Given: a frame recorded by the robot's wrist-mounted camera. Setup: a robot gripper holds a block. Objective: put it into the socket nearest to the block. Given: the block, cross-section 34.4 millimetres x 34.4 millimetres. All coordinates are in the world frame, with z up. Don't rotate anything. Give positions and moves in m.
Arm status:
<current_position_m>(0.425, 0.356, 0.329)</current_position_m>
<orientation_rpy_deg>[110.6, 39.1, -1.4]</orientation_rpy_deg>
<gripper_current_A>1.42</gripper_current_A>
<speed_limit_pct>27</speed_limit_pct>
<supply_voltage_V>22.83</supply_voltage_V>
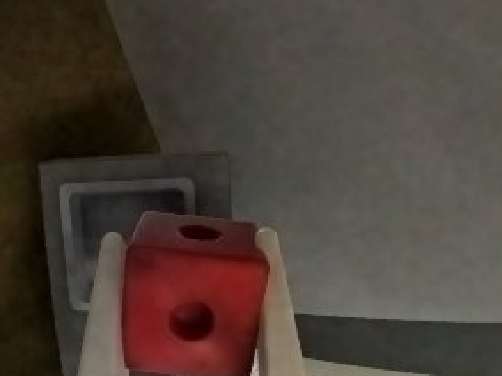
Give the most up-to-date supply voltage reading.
22.83 V

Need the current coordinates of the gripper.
(0.425, 0.356, 0.329)
